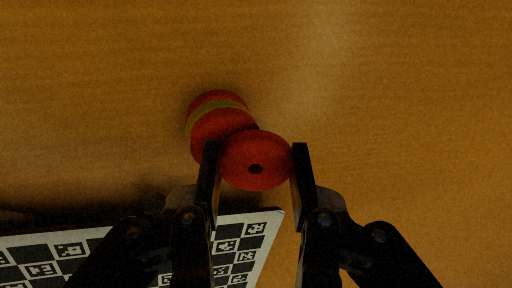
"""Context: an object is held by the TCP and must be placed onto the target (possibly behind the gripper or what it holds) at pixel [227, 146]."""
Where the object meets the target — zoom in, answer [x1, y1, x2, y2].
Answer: [150, 50, 370, 270]
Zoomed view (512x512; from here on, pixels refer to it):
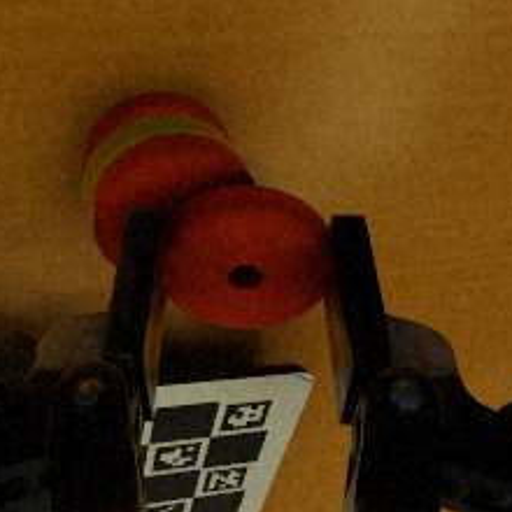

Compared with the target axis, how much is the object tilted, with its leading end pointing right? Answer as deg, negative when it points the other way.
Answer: 16

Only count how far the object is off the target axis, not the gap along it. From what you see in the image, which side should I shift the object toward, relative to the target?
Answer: The left

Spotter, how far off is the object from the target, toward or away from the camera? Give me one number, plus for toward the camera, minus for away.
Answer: -6.0 mm
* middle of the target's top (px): (180, 224)
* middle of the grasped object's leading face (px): (245, 246)
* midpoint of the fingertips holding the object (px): (246, 242)
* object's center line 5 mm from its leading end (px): (245, 262)
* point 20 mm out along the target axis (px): (198, 284)
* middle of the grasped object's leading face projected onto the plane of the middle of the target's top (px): (237, 225)
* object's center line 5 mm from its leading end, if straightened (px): (251, 260)
